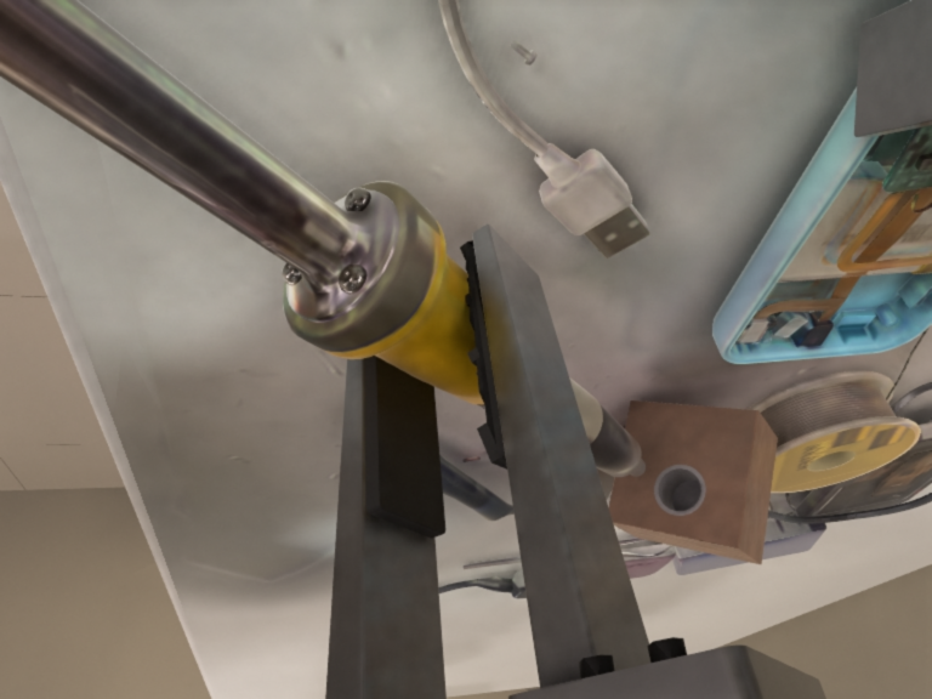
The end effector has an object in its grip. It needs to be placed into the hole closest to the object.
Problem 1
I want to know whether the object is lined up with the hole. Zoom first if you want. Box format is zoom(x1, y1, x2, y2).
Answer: zoom(580, 400, 750, 570)
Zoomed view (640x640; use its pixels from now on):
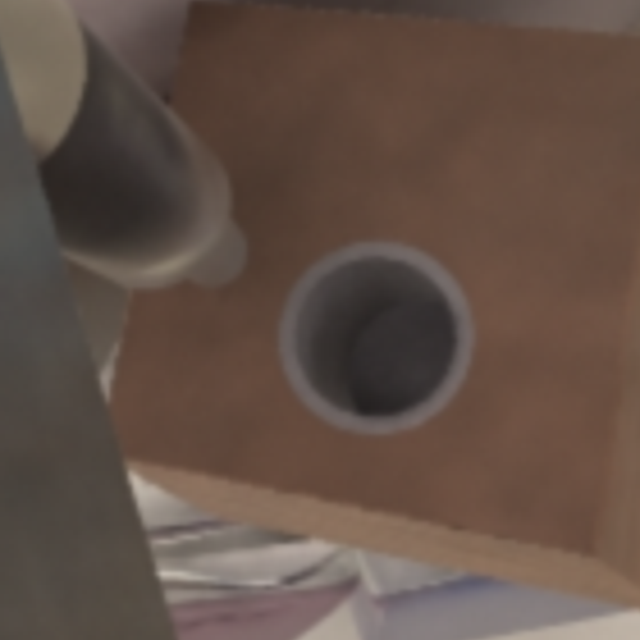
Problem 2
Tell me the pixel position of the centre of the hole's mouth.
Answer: [374, 336]
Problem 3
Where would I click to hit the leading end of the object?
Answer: [213, 251]
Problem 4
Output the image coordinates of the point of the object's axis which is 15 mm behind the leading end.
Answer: [141, 200]
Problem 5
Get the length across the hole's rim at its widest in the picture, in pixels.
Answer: 162 px
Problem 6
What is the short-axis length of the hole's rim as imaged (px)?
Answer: 159 px
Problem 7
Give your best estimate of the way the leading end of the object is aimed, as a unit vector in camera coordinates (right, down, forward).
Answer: [0.57, 0.40, 0.72]
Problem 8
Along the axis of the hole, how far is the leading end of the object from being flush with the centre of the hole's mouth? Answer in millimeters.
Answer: 17.7 mm
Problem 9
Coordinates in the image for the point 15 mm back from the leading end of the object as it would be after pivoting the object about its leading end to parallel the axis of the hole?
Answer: [143, 200]
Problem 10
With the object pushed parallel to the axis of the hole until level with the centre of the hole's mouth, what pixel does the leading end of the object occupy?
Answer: [286, 306]
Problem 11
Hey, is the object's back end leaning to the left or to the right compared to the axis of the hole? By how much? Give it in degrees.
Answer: Left, 1°
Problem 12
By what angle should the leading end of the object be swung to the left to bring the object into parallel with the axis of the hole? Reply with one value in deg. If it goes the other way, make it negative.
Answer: +1
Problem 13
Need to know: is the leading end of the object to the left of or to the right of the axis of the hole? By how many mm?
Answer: Left, 7.3 mm
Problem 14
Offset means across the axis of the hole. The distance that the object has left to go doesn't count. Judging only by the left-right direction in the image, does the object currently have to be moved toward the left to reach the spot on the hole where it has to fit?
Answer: No
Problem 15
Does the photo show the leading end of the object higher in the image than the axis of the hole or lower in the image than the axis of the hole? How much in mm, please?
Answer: Higher, 4.0 mm
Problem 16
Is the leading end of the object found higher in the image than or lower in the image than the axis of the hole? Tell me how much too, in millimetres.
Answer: Higher, 4.0 mm
